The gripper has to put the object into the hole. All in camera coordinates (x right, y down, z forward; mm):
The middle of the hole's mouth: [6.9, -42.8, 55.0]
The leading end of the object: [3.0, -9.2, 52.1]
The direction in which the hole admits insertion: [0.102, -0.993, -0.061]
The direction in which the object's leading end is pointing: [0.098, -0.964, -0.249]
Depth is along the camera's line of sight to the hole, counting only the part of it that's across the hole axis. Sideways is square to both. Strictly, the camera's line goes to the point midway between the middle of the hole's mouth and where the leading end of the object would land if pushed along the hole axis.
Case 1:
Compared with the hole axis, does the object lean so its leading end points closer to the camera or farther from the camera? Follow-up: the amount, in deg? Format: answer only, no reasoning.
closer, 10.9°
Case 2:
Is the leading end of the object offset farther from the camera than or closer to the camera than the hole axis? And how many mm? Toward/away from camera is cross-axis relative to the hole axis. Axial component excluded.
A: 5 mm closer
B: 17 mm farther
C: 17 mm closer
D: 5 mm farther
A
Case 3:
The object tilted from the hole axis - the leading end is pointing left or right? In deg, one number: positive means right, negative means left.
0.4
